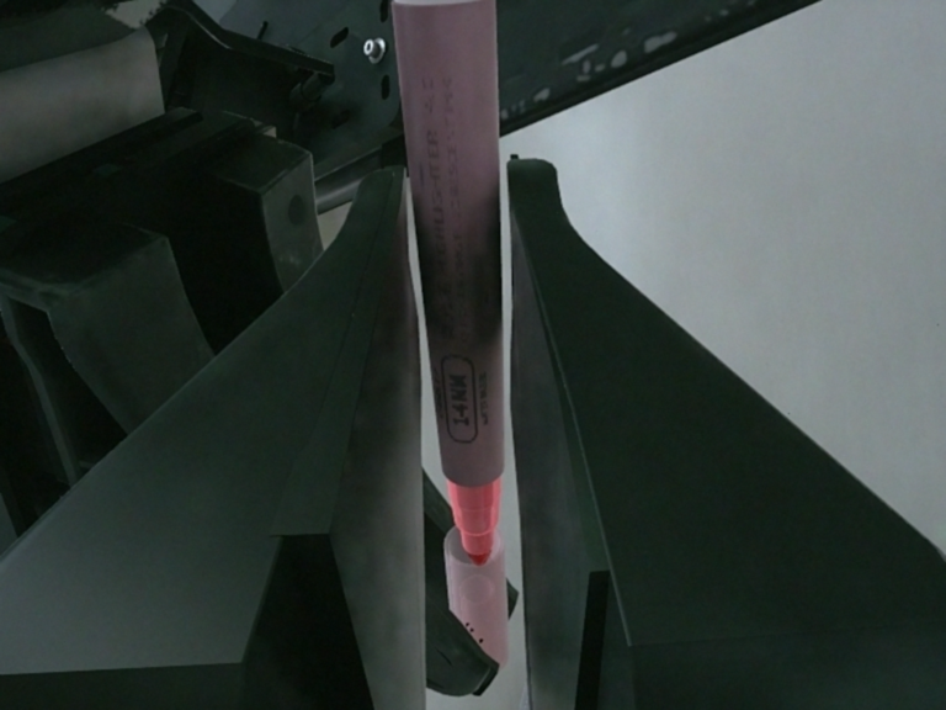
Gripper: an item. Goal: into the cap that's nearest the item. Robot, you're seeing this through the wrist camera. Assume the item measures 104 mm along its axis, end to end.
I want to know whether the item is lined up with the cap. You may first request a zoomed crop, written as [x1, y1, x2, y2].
[350, 410, 570, 630]
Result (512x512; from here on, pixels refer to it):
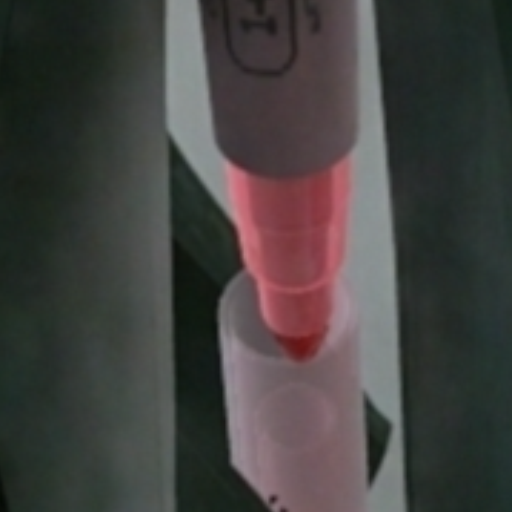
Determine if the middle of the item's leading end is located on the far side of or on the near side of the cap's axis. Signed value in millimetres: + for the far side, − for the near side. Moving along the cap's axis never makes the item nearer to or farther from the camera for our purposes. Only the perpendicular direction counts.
-7.8
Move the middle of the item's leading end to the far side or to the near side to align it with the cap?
Far side
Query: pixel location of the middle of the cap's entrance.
(288, 308)
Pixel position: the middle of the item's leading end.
(300, 359)
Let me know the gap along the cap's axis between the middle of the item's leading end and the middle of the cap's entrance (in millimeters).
2.9 mm
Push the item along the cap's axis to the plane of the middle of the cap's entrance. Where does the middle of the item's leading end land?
(301, 381)
